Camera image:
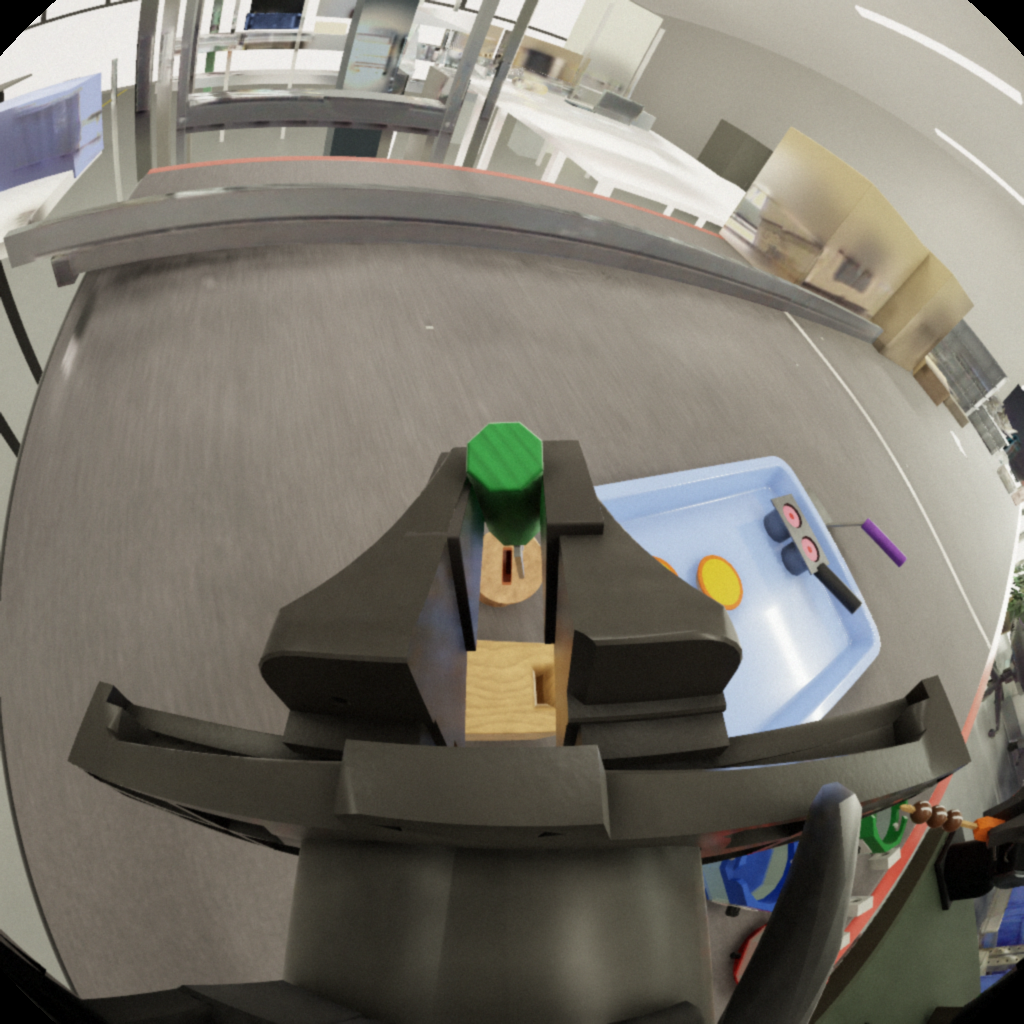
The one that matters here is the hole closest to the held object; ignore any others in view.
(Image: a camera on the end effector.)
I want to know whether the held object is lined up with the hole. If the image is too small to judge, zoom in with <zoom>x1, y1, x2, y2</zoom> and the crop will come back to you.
<zoom>460, 520, 560, 620</zoom>
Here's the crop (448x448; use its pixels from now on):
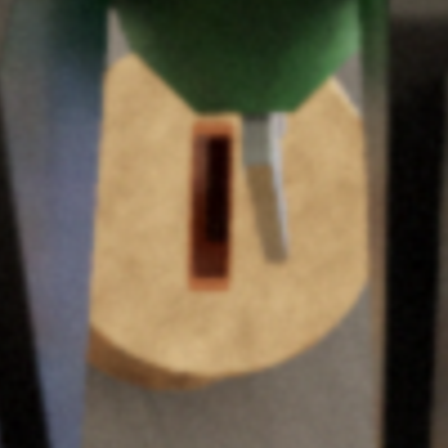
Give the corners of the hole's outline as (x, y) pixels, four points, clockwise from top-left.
(194, 134), (231, 135), (227, 279), (190, 278)
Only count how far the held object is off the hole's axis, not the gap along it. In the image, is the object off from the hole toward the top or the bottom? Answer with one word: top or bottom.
top
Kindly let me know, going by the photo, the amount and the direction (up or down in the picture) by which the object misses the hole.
Up, 4.4 mm
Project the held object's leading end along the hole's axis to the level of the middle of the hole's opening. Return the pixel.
(277, 169)
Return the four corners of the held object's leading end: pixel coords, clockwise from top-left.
(262, 119), (286, 119), (288, 263), (264, 263)
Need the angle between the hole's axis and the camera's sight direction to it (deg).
5.8°
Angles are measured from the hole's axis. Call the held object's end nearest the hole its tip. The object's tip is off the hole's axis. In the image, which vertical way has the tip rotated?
Down
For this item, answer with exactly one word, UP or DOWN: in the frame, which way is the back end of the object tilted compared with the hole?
UP
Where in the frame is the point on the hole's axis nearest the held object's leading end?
(199, 233)
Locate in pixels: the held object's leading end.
(275, 190)
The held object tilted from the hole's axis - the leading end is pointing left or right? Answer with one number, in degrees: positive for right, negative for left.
1.1
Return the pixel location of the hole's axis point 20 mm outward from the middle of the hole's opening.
(203, 224)
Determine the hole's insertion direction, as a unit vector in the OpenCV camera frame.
[0.03, 0.02, 1.00]
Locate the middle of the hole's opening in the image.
(210, 207)
